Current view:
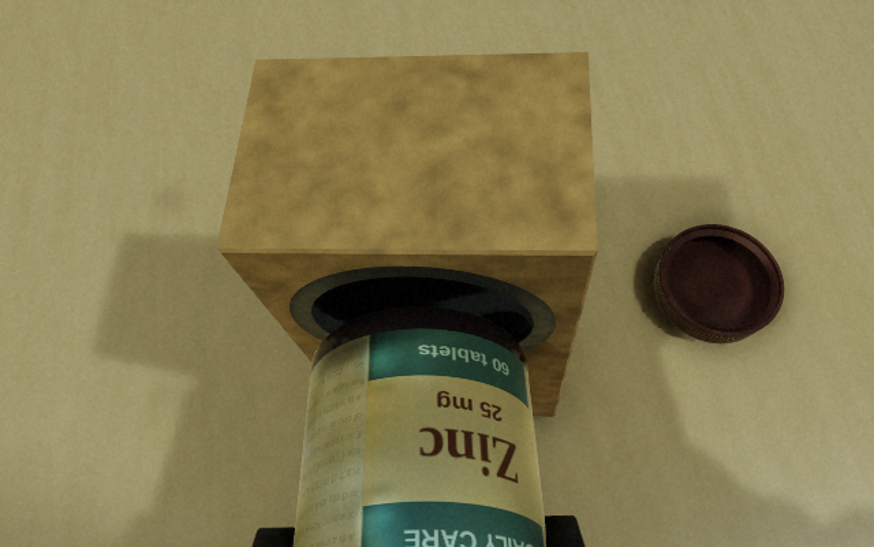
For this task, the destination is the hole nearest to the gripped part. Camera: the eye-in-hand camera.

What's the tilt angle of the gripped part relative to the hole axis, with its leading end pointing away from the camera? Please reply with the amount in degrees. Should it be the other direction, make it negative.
+13
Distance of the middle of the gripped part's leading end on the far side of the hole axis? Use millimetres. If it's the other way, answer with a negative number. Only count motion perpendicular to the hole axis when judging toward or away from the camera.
+7.3
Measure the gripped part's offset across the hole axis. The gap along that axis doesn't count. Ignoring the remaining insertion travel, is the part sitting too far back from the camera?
Yes.
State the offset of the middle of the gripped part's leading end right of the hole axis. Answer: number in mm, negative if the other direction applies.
-0.1
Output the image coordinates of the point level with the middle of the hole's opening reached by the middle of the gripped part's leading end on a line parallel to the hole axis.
(421, 334)
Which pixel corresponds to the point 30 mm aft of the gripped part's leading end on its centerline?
(420, 492)
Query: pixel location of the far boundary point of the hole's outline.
(420, 356)
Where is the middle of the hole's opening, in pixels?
(422, 322)
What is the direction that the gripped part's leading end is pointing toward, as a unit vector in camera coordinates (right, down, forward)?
[-0.02, -0.79, 0.61]
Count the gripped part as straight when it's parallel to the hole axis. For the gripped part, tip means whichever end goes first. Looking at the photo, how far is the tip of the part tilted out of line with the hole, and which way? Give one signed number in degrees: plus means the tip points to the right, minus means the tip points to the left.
-4°
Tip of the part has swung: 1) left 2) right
1
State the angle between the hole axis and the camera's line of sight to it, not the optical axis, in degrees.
69°
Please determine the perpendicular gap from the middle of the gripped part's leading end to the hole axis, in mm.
7.3 mm
